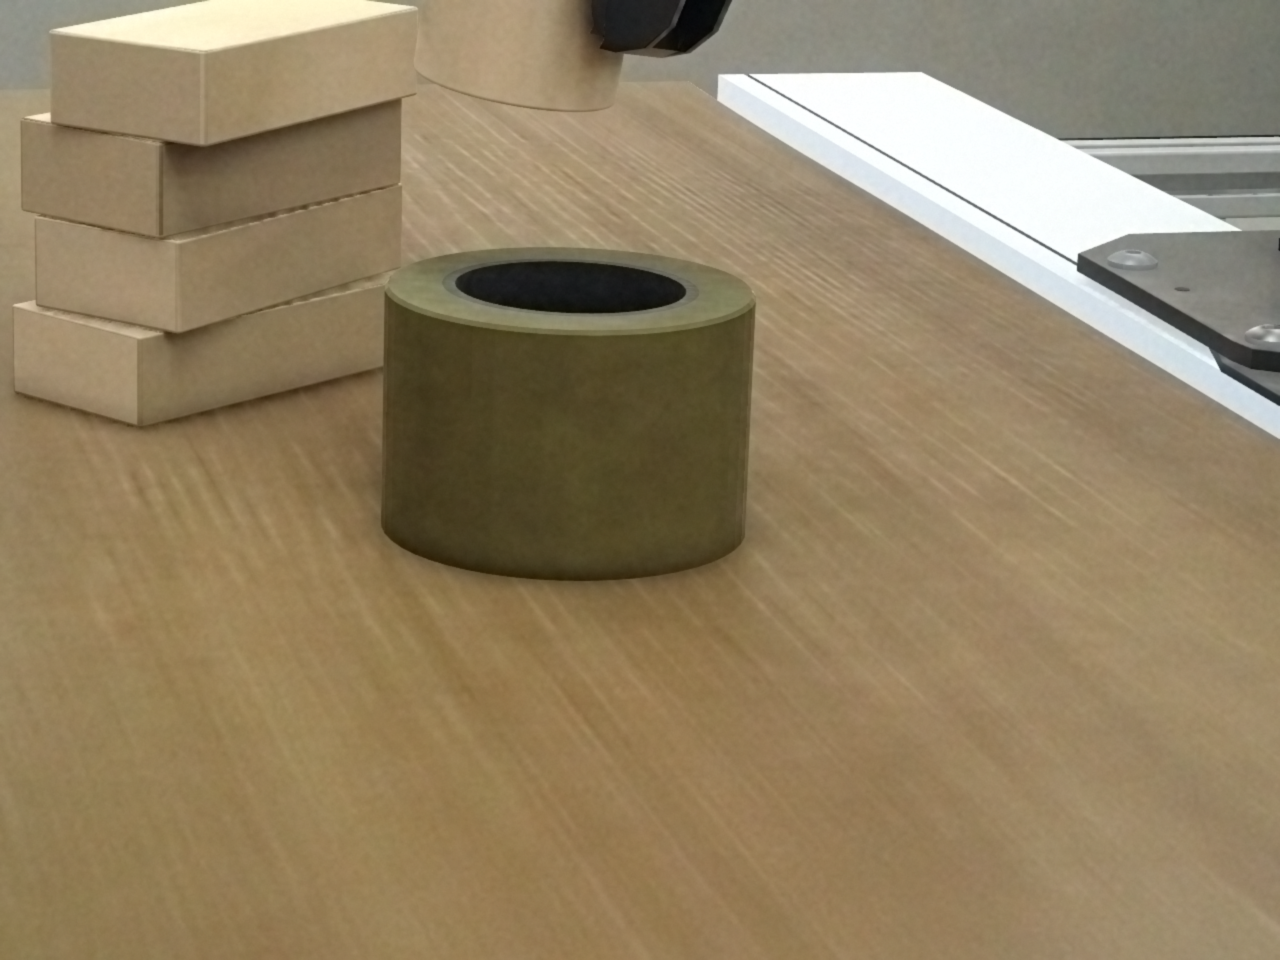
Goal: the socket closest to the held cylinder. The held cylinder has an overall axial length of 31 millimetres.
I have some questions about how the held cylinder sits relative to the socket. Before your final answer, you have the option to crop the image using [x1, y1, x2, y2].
[170, 0, 760, 590]
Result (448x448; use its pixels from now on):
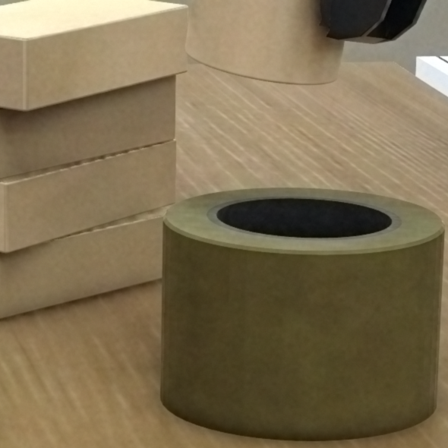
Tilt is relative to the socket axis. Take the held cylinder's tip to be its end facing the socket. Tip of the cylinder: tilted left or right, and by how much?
Left by 8°
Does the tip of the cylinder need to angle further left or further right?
Further right
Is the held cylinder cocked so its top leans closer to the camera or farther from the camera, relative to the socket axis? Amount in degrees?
2° closer
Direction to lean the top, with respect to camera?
Away from the camera.
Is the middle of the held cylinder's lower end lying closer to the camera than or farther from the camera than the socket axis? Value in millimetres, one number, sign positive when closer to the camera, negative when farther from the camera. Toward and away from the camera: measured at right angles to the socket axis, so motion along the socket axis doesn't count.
-5
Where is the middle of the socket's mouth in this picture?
[304, 217]
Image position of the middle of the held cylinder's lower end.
[261, 64]
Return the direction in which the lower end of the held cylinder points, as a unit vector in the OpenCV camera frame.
[-0.17, 0.93, 0.31]
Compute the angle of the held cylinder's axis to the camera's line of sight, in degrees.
78
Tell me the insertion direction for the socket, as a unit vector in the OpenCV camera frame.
[-0.04, 0.96, 0.28]
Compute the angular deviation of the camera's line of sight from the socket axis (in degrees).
77
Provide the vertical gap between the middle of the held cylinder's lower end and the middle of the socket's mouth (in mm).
27
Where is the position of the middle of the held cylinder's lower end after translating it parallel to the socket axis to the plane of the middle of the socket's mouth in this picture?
[257, 209]
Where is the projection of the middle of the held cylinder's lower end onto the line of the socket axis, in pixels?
[308, 70]
